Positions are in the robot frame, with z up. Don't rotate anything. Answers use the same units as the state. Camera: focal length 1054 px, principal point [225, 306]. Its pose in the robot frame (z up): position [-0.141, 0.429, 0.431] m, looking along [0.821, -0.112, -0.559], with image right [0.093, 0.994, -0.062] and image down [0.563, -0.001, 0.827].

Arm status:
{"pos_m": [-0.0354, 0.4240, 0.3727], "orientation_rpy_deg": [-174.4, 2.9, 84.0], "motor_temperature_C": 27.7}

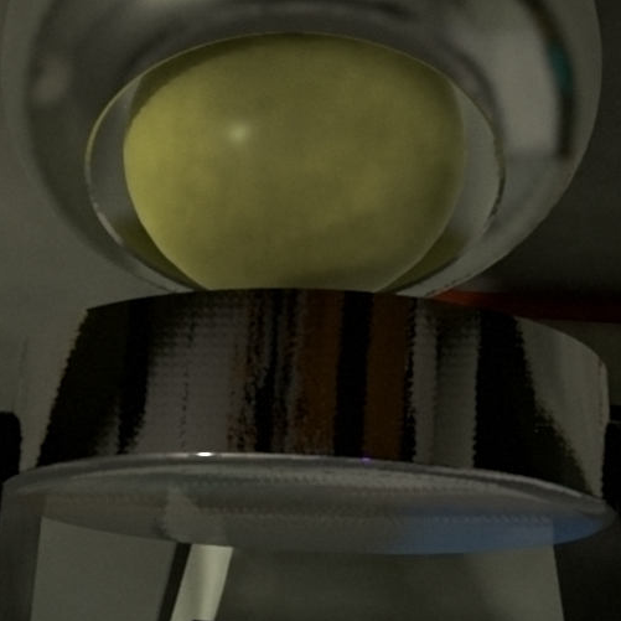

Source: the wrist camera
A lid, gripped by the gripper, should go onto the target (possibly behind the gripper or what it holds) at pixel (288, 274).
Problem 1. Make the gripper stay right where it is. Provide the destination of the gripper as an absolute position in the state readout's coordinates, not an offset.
[-0.0354, 0.4240, 0.3727]

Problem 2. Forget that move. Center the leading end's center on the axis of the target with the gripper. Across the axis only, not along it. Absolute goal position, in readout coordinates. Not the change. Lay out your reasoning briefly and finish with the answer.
Now at [-0.0354, 0.4240, 0.3727]
Move by [-0.0037, -0.0020, 0.0000]
x: -0.0354 - 0.0037 = -0.0391
y: 0.4240 - 0.0020 = 0.4220
z: 0.3727 + 0.0000 = 0.3727
Final answer: [-0.0391, 0.4220, 0.3727]

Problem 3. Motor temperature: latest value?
27.7 C
